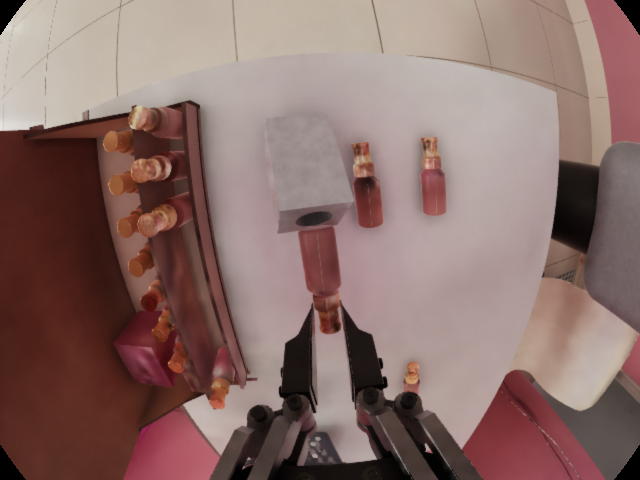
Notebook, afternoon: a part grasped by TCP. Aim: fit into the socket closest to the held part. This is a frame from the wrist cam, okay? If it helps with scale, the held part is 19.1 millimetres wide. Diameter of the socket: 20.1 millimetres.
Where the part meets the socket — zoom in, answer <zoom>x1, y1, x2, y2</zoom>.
<zoom>220, 160, 430, 370</zoom>
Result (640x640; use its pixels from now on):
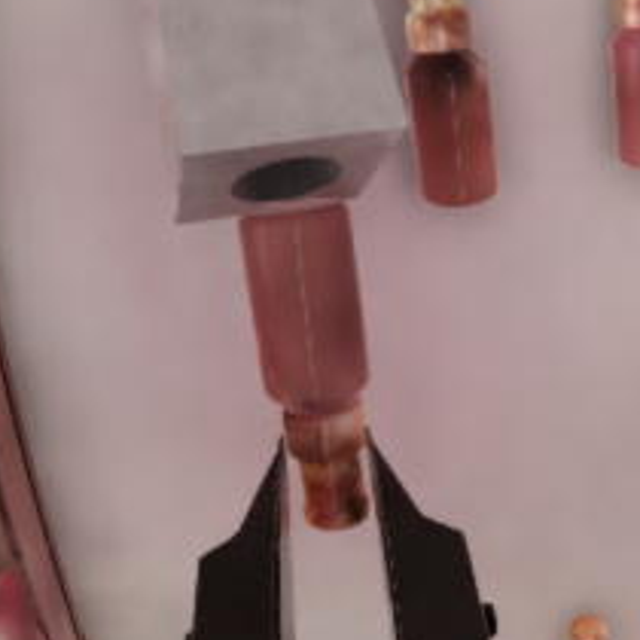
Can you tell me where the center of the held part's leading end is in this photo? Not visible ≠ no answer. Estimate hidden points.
(291, 205)
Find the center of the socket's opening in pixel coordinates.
(286, 180)
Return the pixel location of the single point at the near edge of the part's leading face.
(291, 213)
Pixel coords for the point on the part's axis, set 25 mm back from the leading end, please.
(312, 347)
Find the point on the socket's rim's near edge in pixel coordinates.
(281, 160)
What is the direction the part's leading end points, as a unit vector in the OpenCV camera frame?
[-0.14, -0.97, -0.19]
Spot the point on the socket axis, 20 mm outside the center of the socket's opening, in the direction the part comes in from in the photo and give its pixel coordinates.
(311, 291)
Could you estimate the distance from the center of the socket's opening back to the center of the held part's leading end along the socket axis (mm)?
6
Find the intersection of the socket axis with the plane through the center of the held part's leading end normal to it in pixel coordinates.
(293, 212)
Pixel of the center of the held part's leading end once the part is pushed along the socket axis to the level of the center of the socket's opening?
(284, 172)
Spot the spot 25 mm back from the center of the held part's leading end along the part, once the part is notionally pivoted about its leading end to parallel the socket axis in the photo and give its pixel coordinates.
(324, 352)
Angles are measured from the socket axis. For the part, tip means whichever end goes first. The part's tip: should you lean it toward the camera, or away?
away
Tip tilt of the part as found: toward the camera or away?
As found, the tip is tilted 25° toward the camera.
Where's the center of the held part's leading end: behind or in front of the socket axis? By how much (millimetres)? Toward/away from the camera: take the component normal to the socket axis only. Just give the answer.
4 mm in front
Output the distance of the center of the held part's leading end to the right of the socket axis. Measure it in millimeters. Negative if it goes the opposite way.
0
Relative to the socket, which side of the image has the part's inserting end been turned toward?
Right
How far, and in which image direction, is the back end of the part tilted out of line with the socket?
4° to the left
